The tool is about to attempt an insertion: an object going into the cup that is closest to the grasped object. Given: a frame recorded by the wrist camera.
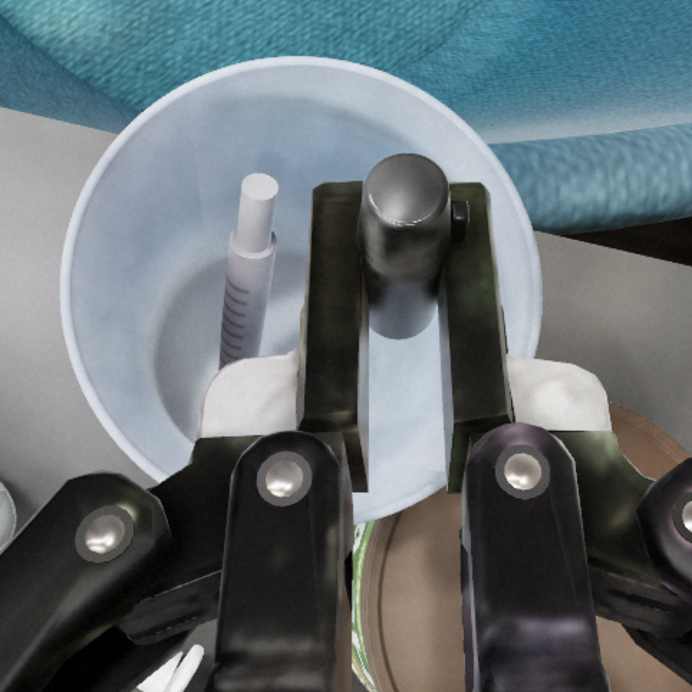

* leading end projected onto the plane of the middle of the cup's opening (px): (369, 328)

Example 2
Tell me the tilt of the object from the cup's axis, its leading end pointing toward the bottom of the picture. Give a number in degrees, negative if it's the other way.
+5

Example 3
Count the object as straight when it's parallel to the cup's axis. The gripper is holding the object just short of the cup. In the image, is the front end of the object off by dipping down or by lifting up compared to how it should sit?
down

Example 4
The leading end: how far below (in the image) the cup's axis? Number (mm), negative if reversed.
+8.6
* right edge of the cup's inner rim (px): (534, 291)

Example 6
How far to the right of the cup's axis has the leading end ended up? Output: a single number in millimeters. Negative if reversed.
+10.5

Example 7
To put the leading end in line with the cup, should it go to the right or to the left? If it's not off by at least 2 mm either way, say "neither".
left
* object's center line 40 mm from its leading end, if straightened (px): (464, 245)
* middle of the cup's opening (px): (315, 280)
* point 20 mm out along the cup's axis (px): (329, 256)
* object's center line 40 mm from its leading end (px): (404, 217)

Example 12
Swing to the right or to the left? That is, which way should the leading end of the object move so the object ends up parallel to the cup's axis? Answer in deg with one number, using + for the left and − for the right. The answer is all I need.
+11

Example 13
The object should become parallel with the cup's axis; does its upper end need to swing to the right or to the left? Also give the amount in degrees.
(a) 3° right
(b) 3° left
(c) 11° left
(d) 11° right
d
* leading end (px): (398, 303)
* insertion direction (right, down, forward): [-0.24, 0.22, 0.95]
